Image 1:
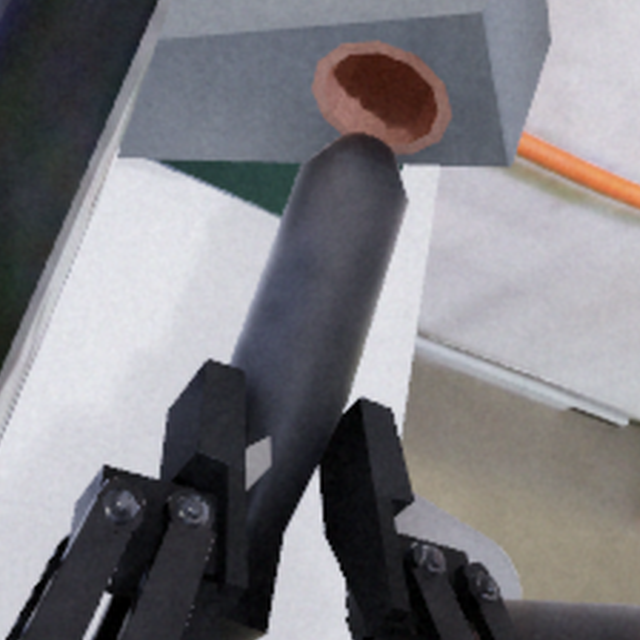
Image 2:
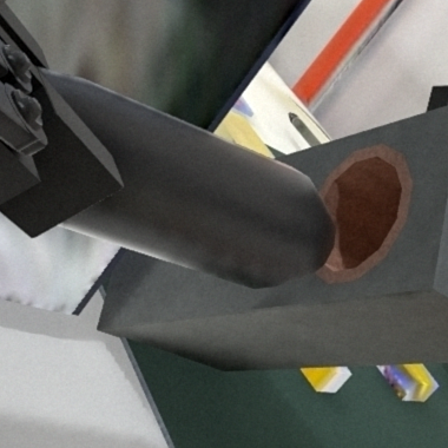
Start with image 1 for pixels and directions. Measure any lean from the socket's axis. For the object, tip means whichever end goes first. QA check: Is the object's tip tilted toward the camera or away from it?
The tip is tilted 4° toward the camera.
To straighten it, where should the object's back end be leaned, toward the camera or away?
It should be leaned toward the camera.
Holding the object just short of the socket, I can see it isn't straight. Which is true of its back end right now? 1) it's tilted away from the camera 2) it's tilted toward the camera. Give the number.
1
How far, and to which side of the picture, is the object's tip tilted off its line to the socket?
5° to the left
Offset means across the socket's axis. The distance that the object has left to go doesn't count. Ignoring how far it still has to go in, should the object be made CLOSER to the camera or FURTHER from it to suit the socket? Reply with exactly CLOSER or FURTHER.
CLOSER
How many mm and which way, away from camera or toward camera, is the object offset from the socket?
8.9 mm away from the camera.
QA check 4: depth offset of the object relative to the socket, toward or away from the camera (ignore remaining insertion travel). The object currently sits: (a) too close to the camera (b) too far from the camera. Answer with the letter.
b
